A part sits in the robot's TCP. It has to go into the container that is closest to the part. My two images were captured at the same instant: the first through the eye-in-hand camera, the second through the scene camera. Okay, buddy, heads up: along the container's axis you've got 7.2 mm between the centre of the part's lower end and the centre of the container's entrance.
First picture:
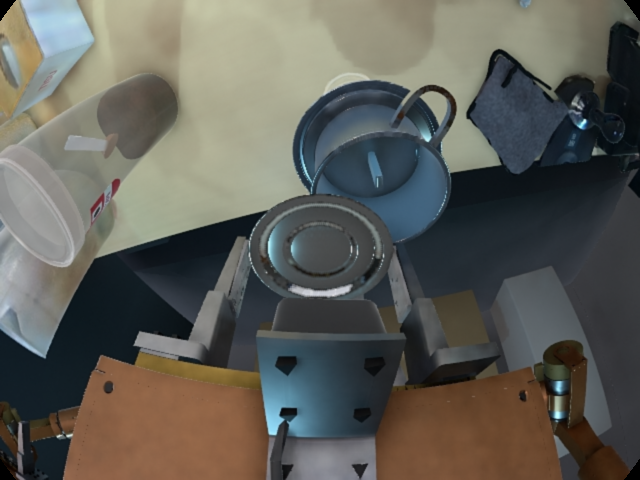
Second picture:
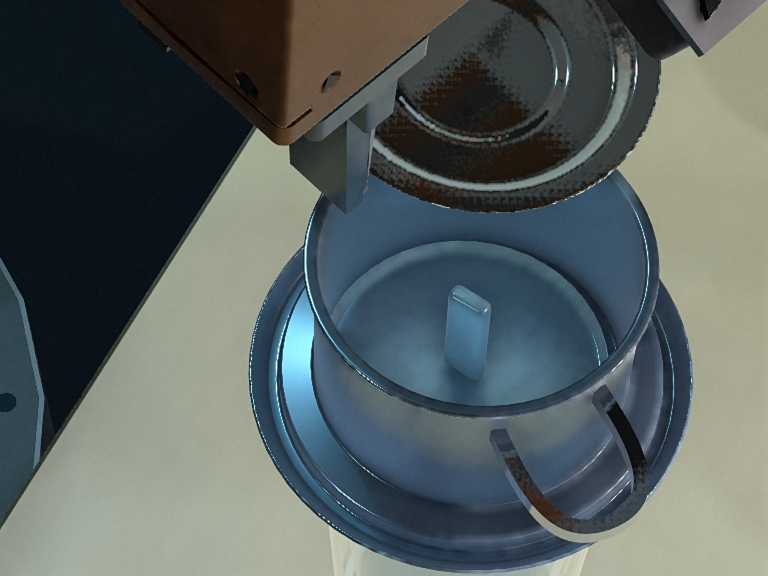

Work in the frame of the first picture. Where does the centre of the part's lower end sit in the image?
(320,249)
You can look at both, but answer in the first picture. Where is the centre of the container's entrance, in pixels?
(383,198)
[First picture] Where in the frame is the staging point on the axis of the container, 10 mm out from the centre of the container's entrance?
(386,212)
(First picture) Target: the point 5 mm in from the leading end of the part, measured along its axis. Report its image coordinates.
(320,256)
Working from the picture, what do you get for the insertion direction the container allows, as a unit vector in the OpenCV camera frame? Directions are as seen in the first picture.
[0.01, -0.71, 0.70]
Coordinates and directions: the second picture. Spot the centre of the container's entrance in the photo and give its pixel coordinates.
(481,258)
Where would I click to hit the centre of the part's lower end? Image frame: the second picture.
(474,66)
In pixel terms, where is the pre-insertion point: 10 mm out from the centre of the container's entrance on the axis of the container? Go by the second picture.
(484,232)
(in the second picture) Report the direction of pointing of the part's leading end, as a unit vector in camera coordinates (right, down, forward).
[-0.12, 0.42, 0.90]
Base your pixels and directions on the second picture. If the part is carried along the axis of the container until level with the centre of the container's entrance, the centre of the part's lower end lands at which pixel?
(473,86)
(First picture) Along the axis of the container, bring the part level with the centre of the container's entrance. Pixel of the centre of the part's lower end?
(320,240)
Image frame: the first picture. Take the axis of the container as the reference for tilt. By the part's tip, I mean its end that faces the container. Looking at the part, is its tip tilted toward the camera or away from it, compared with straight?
away
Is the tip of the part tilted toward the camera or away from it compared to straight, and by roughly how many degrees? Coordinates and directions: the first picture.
Away from the camera, 8°
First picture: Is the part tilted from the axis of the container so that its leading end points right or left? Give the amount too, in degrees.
1 degree left
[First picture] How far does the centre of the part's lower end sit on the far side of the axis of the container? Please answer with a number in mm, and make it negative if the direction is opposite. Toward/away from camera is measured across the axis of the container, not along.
23.2
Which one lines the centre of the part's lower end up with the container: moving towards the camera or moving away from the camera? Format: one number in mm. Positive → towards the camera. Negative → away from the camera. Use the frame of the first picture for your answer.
23.2
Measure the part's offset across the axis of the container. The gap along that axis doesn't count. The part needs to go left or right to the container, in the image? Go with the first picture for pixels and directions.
Right
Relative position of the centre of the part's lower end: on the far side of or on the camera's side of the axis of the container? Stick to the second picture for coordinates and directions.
Far side
